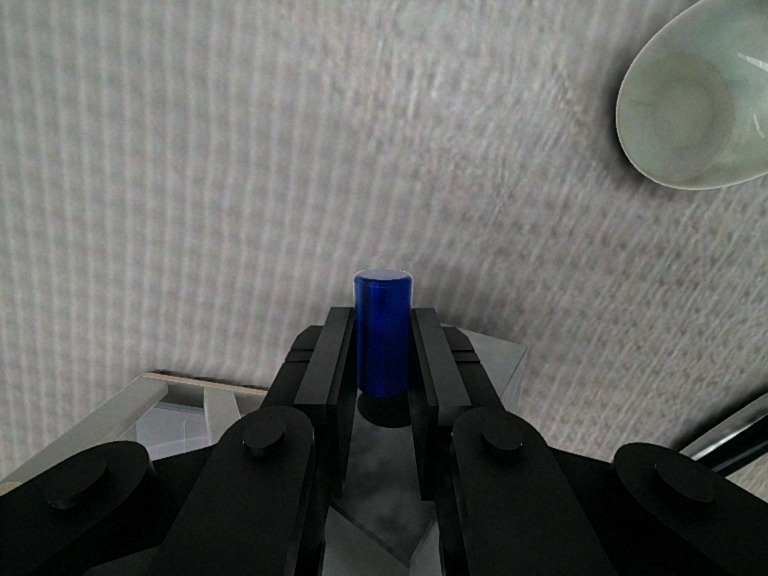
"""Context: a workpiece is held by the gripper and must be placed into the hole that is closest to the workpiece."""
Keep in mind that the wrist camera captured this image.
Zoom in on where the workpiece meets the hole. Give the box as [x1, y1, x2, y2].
[240, 220, 490, 470]
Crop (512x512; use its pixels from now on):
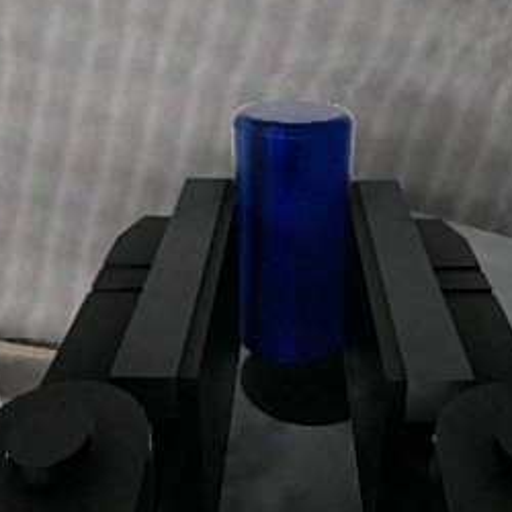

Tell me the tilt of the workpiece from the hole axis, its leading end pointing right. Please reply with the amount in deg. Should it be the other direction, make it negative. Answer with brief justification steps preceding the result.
Leading end at [290, 331]
30 mm back along its center line: [293, 112]
If it were straight, that would be at [296, 113]
The difference has a component of 3.8 px left
At about 8.33 px/mm, that's 3.8 / 8.33 = 0.5 mm
Its back end leans asin(0.5 / 30) = 1° that way, so its leading end points right
Answer: 1

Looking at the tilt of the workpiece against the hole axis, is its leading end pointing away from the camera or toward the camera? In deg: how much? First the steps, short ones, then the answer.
Leading end at [290, 331]
30 mm back along its center line: [293, 112]
If it were straight, that would be at [296, 113]
The difference has a component of 1.2 px away from the camera
At about 2.08 px/mm, that's 1.2 / 2.08 = 0.6 mm
Its back end leans asin(0.6 / 30) = 1° that way, so its leading end points toward the camera
Answer: Toward, 1°
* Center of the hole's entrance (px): [310, 375]
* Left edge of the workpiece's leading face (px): [237, 329]
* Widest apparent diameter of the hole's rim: 141 px
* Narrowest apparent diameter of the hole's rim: 92 px
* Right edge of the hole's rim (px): [380, 378]
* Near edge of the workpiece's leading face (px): [288, 363]
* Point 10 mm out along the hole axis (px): [312, 311]
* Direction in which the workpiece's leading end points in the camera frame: [-0.01, 0.96, 0.27]
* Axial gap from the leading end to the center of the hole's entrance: 7.1 mm
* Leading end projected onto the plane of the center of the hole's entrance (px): [289, 376]
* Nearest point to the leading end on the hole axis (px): [312, 330]
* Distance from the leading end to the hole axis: 2.9 mm
